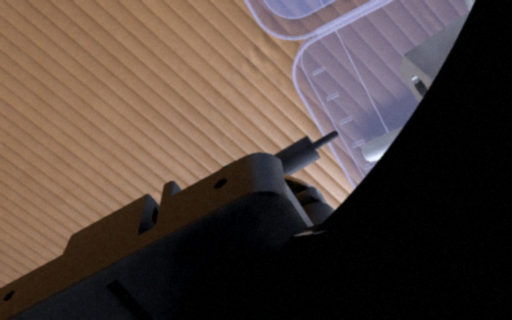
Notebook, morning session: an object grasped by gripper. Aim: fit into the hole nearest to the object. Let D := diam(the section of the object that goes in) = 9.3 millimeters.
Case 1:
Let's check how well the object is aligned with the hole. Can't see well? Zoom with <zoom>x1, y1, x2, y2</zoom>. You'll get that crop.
<zoom>210, 0, 460, 250</zoom>
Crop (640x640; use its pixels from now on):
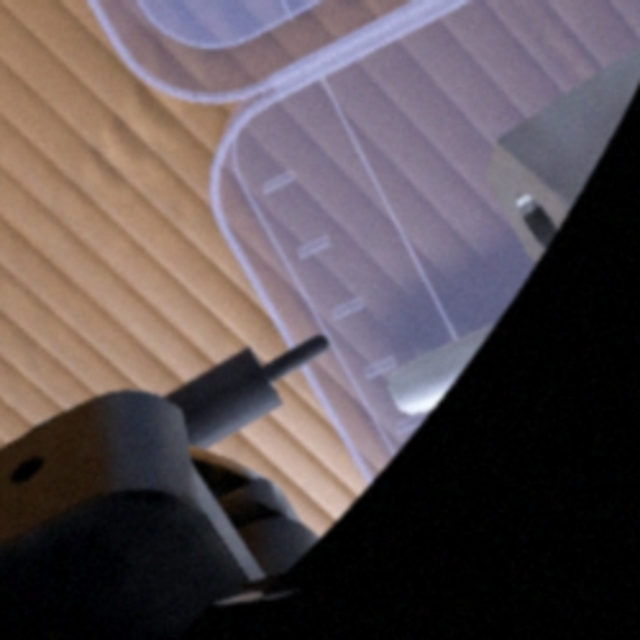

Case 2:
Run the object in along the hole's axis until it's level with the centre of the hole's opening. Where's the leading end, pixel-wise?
(528, 207)

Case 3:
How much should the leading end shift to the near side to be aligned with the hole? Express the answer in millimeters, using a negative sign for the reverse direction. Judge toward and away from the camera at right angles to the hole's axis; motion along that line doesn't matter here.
0.2

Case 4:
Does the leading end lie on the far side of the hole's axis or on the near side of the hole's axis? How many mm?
0.2 mm to the far side

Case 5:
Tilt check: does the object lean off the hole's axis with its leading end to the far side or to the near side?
near side

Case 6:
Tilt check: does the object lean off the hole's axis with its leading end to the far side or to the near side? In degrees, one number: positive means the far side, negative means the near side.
-5

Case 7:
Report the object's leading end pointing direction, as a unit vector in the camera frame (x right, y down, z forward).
[0.85, -0.51, -0.12]

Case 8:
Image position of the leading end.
(328, 339)

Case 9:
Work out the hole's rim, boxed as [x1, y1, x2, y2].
[517, 193, 565, 259]

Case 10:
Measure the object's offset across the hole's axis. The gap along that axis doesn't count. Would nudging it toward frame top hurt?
Yes

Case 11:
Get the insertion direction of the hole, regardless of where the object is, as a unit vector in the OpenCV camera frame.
[0.84, -0.55, -0.02]

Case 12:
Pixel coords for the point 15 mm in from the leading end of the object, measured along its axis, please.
(231, 396)

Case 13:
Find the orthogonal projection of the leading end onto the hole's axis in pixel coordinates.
(340, 357)

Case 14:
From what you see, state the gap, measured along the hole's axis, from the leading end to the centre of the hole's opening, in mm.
31.8

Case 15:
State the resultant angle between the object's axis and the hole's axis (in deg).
6
